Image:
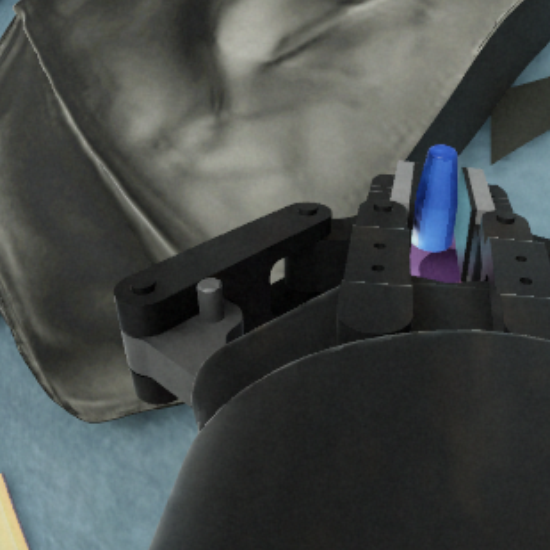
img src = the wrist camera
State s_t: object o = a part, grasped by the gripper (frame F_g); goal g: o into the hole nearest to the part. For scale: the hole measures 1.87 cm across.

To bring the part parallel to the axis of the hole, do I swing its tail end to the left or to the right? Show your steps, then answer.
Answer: Leading end at (431,239)
30 mm back along its center line: (442,160)
If it were straight, that would be at (415,164)
The difference has a component of 26.4 px to the right
At about 3.3 px/mm, that's 26.4 / 3.3 = 8.0 mm
Its tail end leans asin(8.0 / 30) = 15° that way, so its leading end points to the left
So: Left
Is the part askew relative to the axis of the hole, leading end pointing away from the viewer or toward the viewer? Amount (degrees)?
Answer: 2 degrees toward
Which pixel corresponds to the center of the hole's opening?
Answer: (445,266)
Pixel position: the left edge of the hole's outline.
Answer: (418,271)
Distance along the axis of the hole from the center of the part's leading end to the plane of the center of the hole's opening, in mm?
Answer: 12.7 mm
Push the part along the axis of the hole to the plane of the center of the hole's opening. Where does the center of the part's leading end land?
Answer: (437,267)
